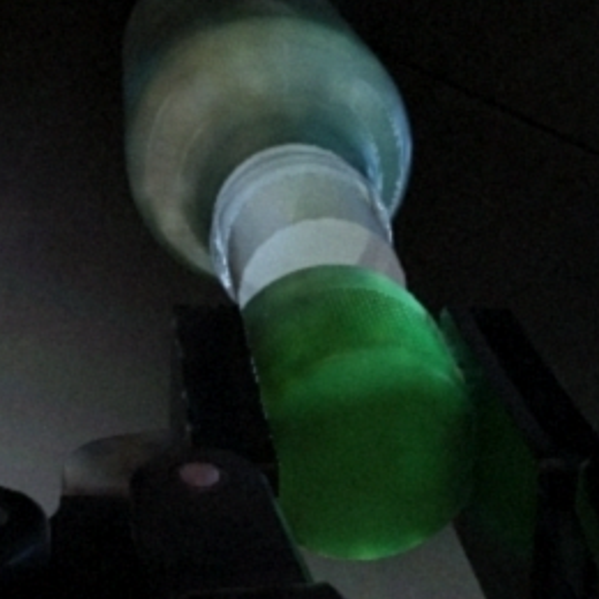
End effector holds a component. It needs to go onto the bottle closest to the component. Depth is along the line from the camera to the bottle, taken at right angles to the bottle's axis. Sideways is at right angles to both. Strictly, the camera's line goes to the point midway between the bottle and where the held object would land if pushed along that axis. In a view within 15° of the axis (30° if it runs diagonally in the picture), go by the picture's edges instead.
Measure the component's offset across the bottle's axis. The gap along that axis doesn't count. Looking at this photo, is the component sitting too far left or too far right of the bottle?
It's sitting too far left.

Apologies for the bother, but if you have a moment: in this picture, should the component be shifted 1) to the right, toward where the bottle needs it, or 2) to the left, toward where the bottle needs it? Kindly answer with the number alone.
1

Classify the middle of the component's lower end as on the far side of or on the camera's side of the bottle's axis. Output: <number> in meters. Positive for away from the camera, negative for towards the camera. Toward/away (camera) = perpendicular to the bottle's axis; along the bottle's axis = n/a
+0.0024

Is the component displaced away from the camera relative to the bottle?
Yes

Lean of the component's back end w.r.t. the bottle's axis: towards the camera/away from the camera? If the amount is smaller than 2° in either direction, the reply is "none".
away

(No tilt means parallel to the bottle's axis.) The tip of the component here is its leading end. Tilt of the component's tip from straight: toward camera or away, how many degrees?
Toward, 3°
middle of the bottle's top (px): (321, 298)
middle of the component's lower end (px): (328, 363)
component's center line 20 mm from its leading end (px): (359, 446)
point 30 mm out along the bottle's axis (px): (358, 397)
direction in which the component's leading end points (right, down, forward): [-0.01, -0.33, 0.94]
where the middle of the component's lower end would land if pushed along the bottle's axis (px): (313, 319)
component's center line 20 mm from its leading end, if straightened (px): (354, 439)
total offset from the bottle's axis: 0.0031 m
